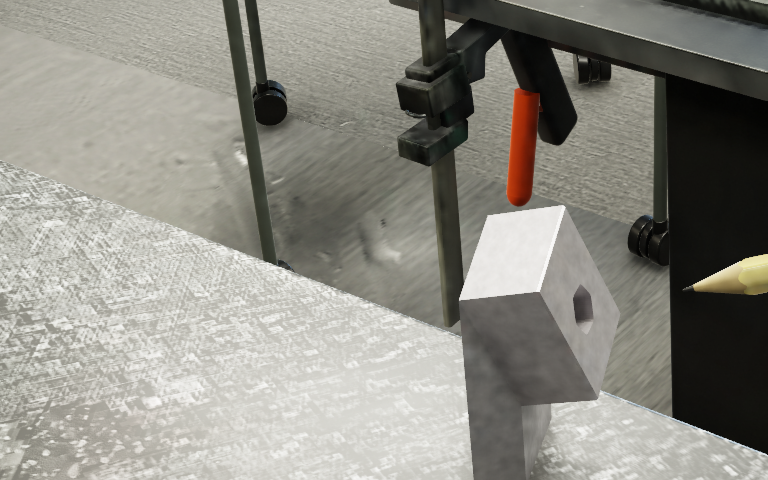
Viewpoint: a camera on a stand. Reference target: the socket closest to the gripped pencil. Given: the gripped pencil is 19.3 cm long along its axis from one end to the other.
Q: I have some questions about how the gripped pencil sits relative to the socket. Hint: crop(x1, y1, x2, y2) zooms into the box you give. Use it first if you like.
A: crop(468, 90, 768, 390)
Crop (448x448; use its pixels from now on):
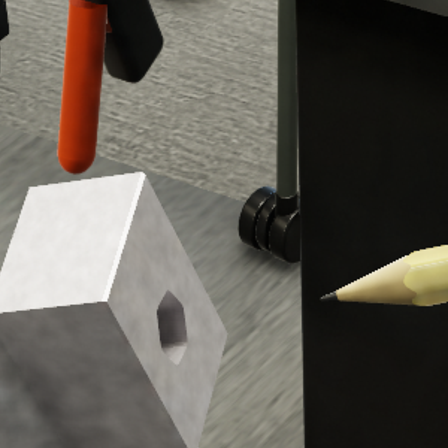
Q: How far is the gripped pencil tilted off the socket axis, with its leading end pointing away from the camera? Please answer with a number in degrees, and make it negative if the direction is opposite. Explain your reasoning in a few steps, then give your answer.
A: If it were straight, the gripped pencil would be seen about 70° from end-on
It's seen about 70° from end-on
Its back end leans 70 - 70 = 0°
So: 0
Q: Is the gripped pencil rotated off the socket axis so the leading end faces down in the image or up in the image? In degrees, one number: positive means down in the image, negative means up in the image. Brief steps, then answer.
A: Leading end at (320, 299)
10 mm back along its center line: (382, 286)
If it were straight, that would be at (383, 292)
The difference has a component of 5.9 px up in the image
At about 6.65 px/mm, that's 5.9 / 6.65 = 0.9 mm
Its back end leans asin(0.9 / 10) = 5° that way, so its leading end points down in the image
So: 5
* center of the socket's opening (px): (172, 327)
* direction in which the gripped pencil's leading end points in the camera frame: [-0.85, 0.20, 0.49]
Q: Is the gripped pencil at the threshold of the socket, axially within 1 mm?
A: no
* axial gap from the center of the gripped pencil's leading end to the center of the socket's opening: 24.4 mm
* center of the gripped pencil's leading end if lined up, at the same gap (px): (319, 312)
